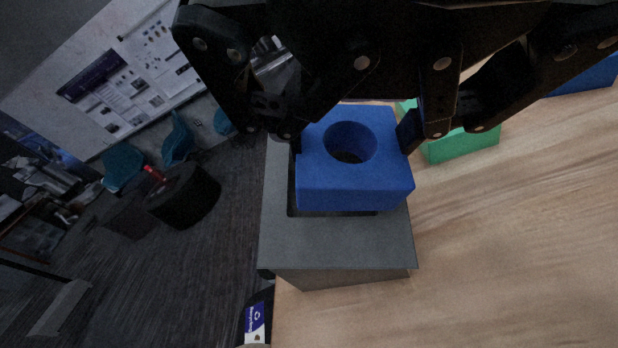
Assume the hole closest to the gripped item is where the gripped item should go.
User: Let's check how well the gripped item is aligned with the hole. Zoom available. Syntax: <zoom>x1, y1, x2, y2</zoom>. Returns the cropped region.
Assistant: <zoom>250, 80, 450, 280</zoom>
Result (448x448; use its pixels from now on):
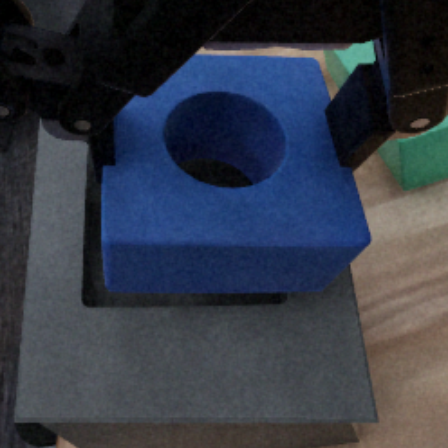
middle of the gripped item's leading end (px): (206, 199)
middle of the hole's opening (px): (179, 210)
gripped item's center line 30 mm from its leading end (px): (219, 151)
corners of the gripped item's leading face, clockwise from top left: (108, 123), (288, 124), (326, 293), (104, 294)
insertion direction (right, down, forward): [0.07, 0.37, 0.92]
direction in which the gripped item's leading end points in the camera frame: [-0.01, 0.51, 0.86]
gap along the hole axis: 10.1 mm
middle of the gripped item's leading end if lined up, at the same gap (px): (179, 201)
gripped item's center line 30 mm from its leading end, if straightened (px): (213, 163)
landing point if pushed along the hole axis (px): (204, 209)
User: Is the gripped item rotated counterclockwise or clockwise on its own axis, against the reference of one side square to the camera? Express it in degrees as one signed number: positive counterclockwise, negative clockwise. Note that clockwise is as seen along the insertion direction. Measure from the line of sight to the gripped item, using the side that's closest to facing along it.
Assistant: 18
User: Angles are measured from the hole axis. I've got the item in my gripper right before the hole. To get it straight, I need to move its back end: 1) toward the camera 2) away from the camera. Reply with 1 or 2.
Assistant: 1
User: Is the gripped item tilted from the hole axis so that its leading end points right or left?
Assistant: left
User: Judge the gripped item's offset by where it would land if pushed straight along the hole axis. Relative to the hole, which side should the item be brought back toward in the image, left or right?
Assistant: Left
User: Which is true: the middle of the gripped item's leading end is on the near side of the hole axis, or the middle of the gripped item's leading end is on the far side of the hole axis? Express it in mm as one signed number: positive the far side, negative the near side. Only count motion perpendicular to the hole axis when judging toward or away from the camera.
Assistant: 1.8
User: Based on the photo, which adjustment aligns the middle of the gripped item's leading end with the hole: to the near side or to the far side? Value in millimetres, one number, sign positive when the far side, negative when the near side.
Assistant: -1.8
